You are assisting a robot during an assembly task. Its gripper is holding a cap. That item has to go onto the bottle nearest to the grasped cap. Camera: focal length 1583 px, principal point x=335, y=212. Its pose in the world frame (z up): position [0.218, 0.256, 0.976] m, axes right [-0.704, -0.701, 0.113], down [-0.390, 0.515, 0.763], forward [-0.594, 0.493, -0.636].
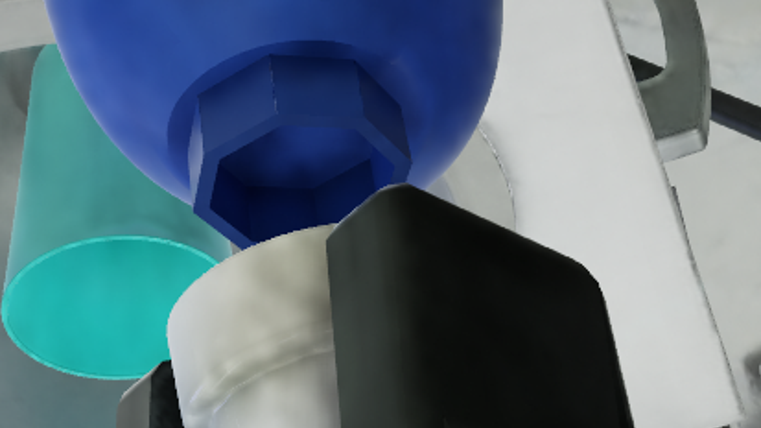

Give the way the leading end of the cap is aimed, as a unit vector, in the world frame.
[0.19, -0.04, -0.98]
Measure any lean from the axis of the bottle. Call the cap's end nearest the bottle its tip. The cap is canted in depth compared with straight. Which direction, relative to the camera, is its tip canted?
Toward the camera
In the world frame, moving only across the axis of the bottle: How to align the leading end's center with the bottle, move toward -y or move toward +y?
+y
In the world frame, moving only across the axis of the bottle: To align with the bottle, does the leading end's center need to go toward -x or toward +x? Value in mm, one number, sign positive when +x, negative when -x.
-3
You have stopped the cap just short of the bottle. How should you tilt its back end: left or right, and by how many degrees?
Left, 6°
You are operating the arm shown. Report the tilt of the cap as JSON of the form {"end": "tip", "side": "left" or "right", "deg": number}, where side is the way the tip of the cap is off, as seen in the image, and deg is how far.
{"end": "tip", "side": "left", "deg": 6}
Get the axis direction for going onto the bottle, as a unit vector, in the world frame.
[0.00, 0.00, -1.00]
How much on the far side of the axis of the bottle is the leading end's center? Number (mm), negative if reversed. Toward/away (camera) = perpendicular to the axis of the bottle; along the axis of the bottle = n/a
-4
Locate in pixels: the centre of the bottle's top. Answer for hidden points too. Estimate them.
x=301, y=188
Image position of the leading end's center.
x=319, y=300
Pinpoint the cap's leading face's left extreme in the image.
x=166, y=335
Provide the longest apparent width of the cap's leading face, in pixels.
312 px
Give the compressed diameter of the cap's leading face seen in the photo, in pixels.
140 px
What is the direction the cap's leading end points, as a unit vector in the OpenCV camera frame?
[-0.22, -0.84, 0.50]
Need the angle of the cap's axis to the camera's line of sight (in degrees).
63 degrees
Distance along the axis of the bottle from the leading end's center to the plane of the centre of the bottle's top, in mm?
15 mm
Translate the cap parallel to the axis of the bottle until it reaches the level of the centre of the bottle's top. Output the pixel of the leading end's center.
x=300, y=156
